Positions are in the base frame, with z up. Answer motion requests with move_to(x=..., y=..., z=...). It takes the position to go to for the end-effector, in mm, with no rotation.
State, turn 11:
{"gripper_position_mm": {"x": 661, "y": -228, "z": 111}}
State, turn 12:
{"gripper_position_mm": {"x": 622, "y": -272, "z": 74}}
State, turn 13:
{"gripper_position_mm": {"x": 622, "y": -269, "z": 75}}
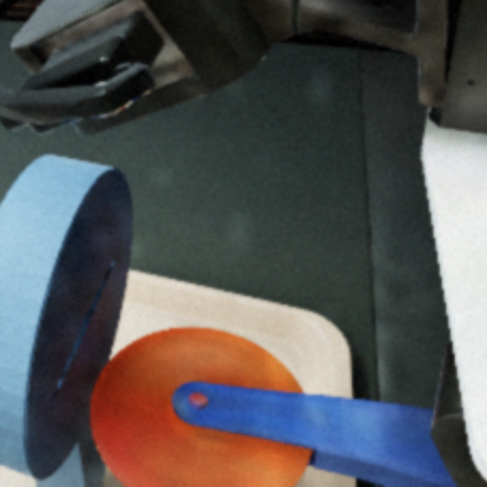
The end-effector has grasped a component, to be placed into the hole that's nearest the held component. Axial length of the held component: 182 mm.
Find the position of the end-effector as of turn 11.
{"x": 661, "y": -228, "z": 111}
